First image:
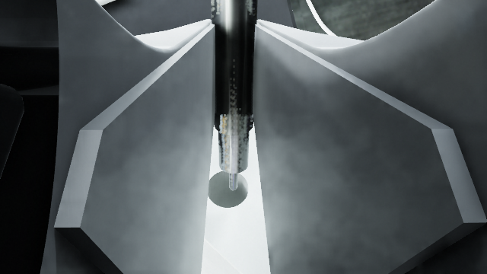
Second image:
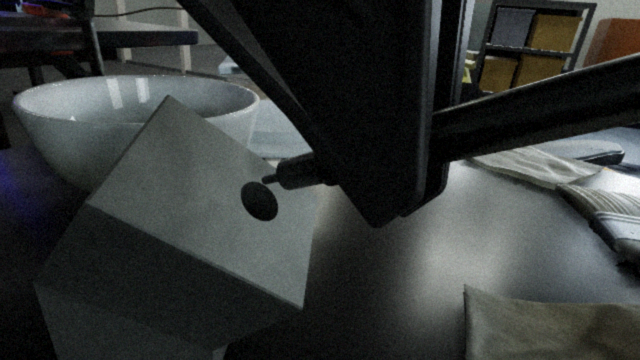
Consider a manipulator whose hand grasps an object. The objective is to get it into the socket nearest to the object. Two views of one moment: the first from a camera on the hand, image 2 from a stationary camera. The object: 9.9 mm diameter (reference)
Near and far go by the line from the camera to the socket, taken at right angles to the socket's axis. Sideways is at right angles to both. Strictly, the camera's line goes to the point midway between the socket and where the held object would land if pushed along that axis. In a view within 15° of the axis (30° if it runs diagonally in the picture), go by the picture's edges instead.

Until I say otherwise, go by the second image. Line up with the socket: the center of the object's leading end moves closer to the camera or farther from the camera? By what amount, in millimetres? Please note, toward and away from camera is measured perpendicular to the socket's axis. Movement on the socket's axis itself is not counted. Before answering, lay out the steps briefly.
The second image: leading end at [262, 180], socket at [260, 201]
The first image: leading end at [233, 189], socket at [227, 188]
Let g be the gap along the axis, d the offset away from the second image's camera, and s the offset downward in the second image
s ≈ -3.7 mm
In the second image it looks 3.9 mm out along the axis: 0.72 g + 0.69 d + 0.02 s = 3.9
In the first image it looks 1.6 mm across the axis (right is positive): -0.94 d - 0.35 s = 1.6
Solving: g = 5.8 mm, d = -0.3 mm
Final answer: farther, 0.3 mm
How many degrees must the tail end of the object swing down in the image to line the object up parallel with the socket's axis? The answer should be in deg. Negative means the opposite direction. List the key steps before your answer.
Leading end at [262, 180]
50 mm back along its center line: [448, 134]
If it were straight, that would be at [415, 50]
The difference has a component of 83.5 px down in the image
At about 5.39 px/mm, that's 83.5 / 5.39 = 15.5 mm
Its tail end leans asin(15.5 / 50) = 18° that way, so its leading end points up in the image
Final answer: -18
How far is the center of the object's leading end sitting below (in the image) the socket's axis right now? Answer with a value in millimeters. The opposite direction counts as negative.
-3.7
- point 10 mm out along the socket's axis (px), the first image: [227, 171]
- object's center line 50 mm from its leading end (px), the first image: [235, 15]
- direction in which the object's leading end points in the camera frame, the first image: [-0.02, 0.81, 0.59]
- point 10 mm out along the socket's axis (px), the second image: [281, 183]
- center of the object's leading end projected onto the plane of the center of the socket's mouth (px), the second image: [250, 191]
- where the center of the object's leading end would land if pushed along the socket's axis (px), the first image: [233, 198]
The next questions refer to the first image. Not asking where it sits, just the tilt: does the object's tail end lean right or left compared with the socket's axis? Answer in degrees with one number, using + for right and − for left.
1
